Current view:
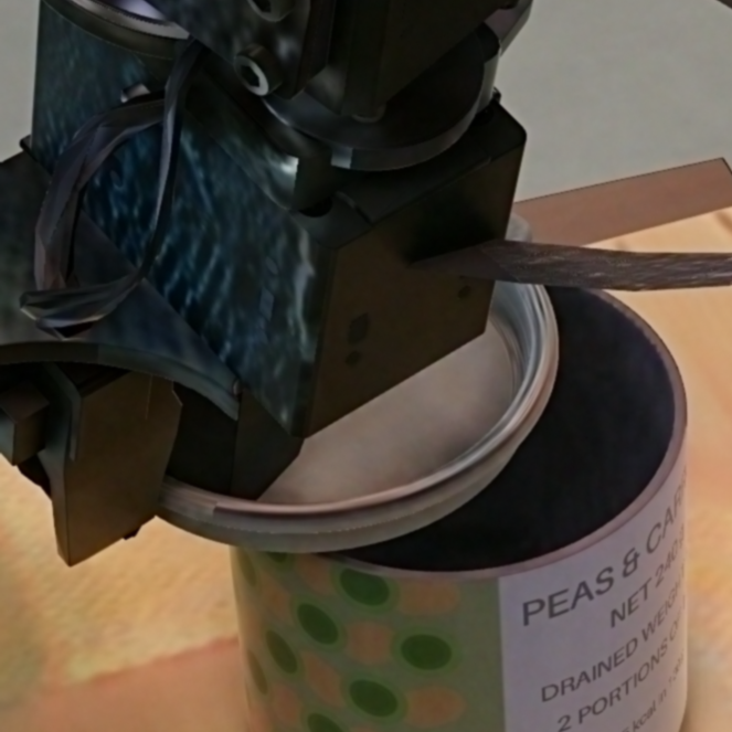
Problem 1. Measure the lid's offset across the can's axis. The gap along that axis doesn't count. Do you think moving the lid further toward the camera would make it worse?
Yes
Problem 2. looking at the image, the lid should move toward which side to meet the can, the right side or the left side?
the right side
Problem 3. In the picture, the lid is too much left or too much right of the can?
Too much left
